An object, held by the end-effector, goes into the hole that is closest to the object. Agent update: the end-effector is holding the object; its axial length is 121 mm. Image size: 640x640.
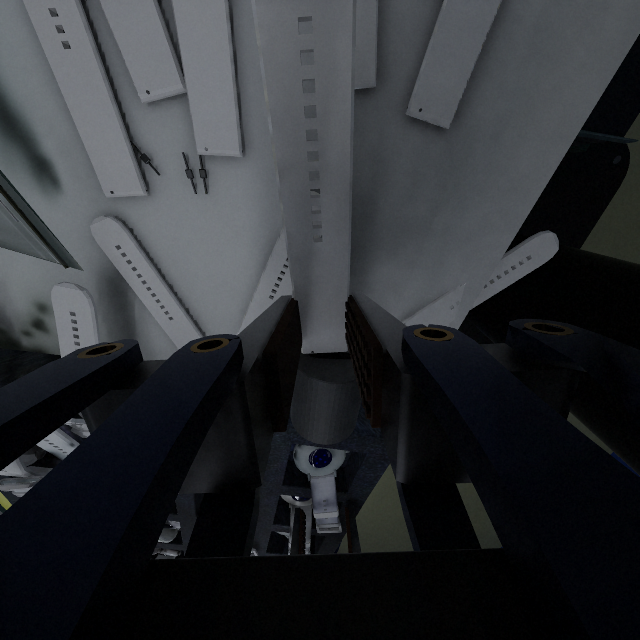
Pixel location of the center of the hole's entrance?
(331, 355)

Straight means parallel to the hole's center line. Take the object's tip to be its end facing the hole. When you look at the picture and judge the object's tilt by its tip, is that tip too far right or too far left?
The tip is too far right.

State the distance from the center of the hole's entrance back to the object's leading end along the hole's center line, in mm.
2.8 mm

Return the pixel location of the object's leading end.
(324, 351)

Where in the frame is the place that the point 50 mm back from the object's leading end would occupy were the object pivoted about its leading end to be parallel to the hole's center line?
(337, 243)

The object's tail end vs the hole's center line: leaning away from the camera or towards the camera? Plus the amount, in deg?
Towards, 12°

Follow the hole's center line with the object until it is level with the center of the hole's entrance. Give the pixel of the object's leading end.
(324, 355)

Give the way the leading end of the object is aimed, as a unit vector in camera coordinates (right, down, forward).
[0.05, 0.76, 0.65]

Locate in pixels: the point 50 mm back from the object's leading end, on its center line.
(318, 251)

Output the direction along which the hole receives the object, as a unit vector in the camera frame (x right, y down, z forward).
[-0.09, 0.87, 0.49]
